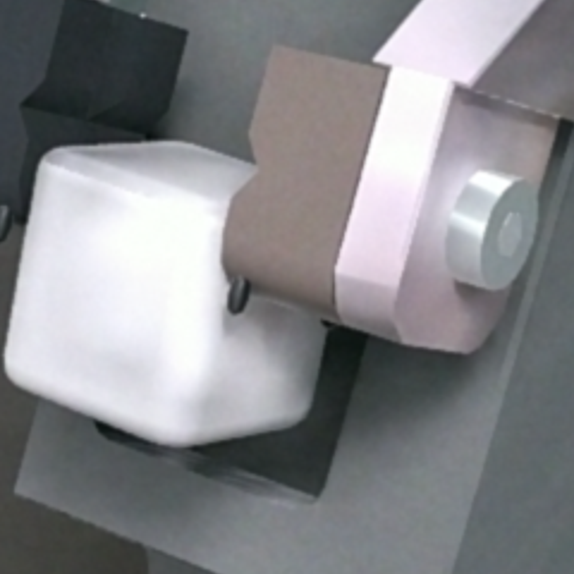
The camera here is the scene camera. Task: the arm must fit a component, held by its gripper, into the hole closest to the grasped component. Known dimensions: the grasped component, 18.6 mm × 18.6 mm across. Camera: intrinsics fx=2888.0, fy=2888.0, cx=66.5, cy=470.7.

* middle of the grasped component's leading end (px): (249, 280)
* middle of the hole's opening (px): (237, 331)
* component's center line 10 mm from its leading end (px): (170, 290)
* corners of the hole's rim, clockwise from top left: (161, 152), (400, 223), (315, 518), (85, 431)
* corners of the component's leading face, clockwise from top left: (182, 136), (365, 197), (317, 427), (140, 358)
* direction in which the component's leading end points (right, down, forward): [0.64, -0.12, 0.76]
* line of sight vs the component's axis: 37°
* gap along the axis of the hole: 3 mm
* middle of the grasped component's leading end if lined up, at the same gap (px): (214, 327)
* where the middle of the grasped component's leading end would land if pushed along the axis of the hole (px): (271, 284)
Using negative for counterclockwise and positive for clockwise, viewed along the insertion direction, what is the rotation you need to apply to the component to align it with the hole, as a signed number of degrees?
-2°
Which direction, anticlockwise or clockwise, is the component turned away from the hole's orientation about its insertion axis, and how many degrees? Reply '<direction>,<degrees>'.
clockwise,2
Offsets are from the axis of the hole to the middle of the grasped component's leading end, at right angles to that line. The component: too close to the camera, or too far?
Too close
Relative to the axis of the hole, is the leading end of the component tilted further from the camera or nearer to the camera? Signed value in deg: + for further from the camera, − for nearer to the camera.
-1
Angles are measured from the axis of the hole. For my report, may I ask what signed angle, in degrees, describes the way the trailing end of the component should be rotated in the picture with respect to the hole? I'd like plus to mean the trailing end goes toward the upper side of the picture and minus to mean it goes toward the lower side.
+10°
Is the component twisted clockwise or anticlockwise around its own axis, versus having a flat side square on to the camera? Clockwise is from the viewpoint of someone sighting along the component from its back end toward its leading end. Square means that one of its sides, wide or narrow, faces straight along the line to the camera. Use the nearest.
clockwise
